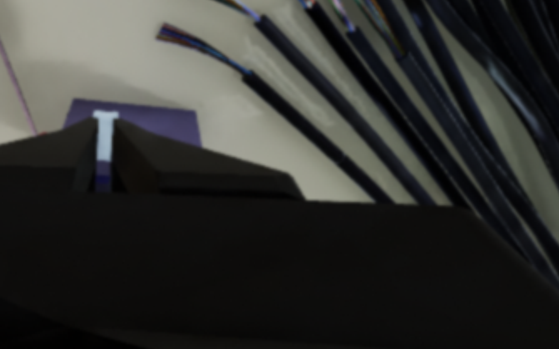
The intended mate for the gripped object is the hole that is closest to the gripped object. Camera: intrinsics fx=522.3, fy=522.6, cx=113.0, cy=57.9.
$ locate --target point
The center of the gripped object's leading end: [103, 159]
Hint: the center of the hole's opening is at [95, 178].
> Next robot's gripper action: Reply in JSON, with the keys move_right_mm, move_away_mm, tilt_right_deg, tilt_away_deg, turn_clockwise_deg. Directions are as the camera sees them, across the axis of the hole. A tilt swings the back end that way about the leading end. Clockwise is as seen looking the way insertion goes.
{"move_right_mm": -1.8, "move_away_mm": 1.6, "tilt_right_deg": 0, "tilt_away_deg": 0, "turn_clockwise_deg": -1}
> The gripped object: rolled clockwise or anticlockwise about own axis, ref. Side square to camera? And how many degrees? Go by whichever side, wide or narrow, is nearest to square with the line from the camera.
Unclear from this view: probably between 24° clockwise and 6° anticlockwise. I'd look again from closer, or from another side.
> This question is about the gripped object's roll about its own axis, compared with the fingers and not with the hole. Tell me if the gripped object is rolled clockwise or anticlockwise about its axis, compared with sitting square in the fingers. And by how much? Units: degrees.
Unclear from this view: probably between 11° clockwise and 19° anticlockwise. I'd look again from closer, or from another side.
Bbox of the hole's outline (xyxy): [80, 173, 110, 184]
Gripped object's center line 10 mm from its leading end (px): [106, 126]
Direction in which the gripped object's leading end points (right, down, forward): [-0.08, 0.95, 0.32]
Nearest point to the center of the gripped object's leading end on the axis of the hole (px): [97, 156]
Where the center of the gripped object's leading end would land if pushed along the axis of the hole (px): [101, 182]
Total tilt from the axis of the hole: 0°
